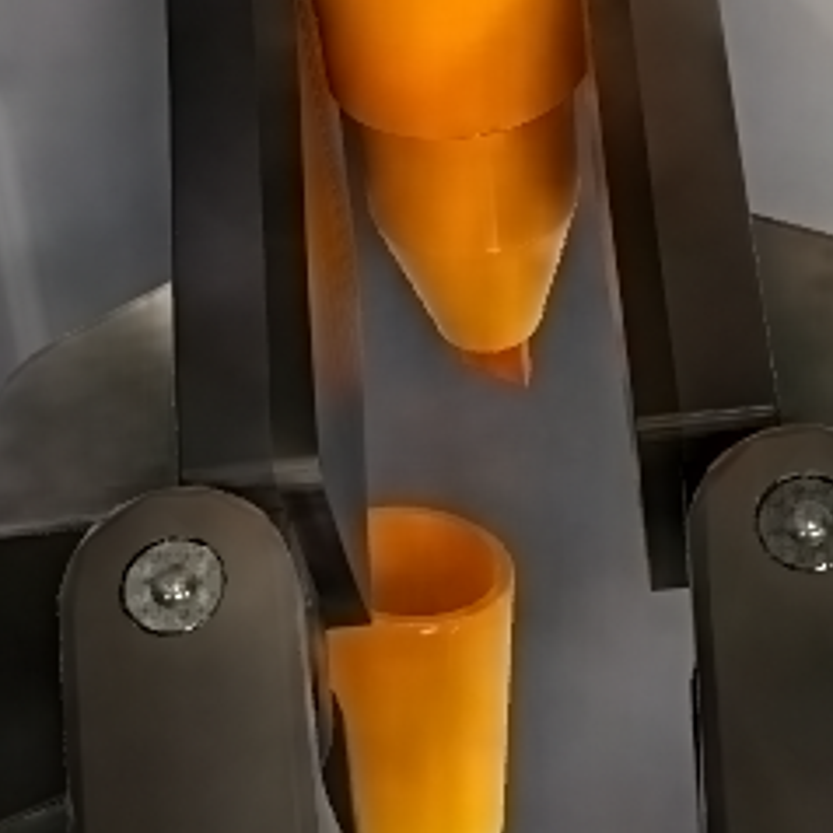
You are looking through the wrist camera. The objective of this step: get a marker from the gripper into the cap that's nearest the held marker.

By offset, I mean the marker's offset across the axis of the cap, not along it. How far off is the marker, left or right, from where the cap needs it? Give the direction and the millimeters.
6 mm right

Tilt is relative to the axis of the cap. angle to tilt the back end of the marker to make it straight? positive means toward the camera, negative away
-11°

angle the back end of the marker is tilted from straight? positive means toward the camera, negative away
+11°

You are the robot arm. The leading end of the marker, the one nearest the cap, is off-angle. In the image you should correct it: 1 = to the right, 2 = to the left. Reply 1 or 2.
2

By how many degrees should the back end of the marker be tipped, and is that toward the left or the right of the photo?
10°, toward the right.

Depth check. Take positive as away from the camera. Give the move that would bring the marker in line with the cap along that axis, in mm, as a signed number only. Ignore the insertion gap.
+5

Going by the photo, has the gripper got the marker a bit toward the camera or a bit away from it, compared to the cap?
A bit toward the camera, 5 mm.
